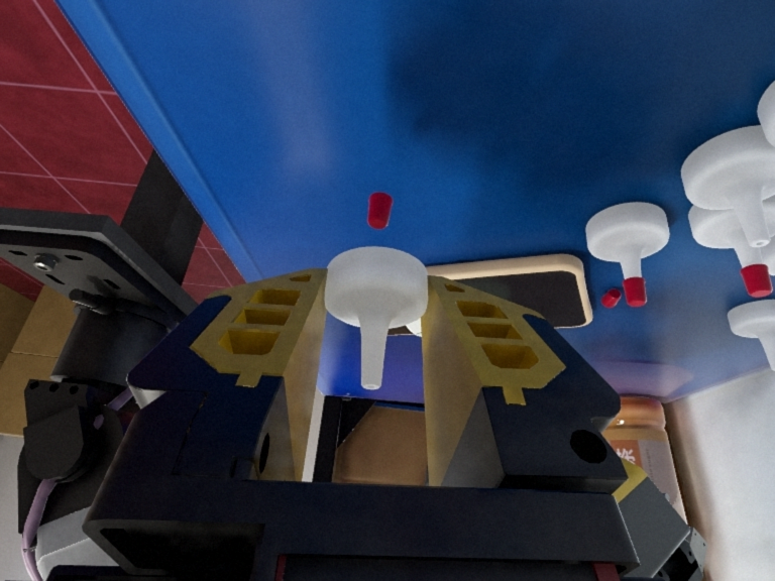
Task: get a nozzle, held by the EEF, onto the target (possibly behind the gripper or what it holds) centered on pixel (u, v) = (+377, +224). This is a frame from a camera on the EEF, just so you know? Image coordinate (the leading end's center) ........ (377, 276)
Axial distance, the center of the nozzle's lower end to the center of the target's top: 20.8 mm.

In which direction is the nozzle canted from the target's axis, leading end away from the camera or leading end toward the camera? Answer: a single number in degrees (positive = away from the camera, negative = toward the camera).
5

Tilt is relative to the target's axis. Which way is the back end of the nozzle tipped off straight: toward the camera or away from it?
The back end is tipped toward the camera.

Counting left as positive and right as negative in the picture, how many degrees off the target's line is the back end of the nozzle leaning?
-4°

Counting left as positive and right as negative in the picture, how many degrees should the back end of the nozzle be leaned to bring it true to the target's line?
4°

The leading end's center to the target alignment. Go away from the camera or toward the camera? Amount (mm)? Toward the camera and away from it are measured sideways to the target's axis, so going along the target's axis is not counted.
Away, 2.0 mm
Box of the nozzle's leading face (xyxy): [326, 246, 428, 301]
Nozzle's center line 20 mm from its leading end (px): (374, 333)
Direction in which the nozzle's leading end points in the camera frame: [0.03, -0.86, 0.51]
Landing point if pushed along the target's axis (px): (384, 222)
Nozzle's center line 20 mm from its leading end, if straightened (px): (369, 335)
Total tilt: 6°
